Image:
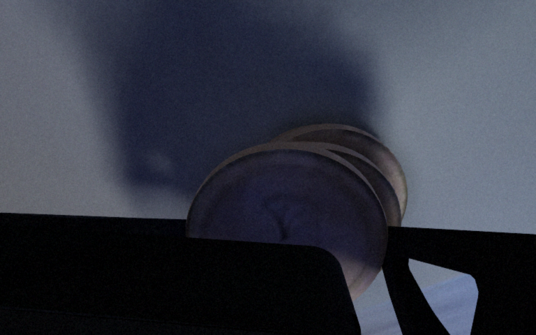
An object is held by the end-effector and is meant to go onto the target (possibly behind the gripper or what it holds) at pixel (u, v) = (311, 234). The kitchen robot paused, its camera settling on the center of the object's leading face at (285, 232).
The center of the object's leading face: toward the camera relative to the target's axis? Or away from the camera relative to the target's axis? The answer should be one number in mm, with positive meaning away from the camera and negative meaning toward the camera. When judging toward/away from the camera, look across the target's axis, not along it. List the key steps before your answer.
Leading end at (285, 232), target at (311, 234)
Gap along the axis ≈ 4.4 mm
Pushed straight on, it lands at (284, 226)
Its miss has a component of 12.7 px toward the camera
Scale that way ≈ 1.97 px/mm
Offset = 12.7 / 1.97 = 6.4 mm
Answer: -6.4
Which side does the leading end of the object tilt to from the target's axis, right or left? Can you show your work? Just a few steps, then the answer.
Leading end at (285, 232)
10 mm back along its center line: (284, 246)
If it were straight, that would be at (287, 247)
The difference has a component of 2.2 px left
At about 2.59 px/mm, that's 2.2 / 2.59 = 0.8 mm
Its tail end leans asin(0.8 / 10) = 5° that way, so its leading end points right
Answer: right
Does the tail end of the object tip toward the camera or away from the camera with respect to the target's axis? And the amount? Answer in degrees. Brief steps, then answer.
Leading end at (285, 232)
10 mm back along its center line: (284, 246)
If it were straight, that would be at (287, 247)
The difference has a component of 0.9 px toward the camera
At about 2.15 px/mm, that's 0.9 / 2.15 = 0.4 mm
Its tail end leans asin(0.4 / 10) = 2° that way, so its leading end points away from the camera
Answer: 2° toward
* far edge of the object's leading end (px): (300, 306)
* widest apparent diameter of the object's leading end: 192 px
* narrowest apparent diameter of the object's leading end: 165 px
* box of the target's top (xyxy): [219, 148, 402, 304]
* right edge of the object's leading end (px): (382, 219)
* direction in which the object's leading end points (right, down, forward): [0.07, -0.36, 0.93]
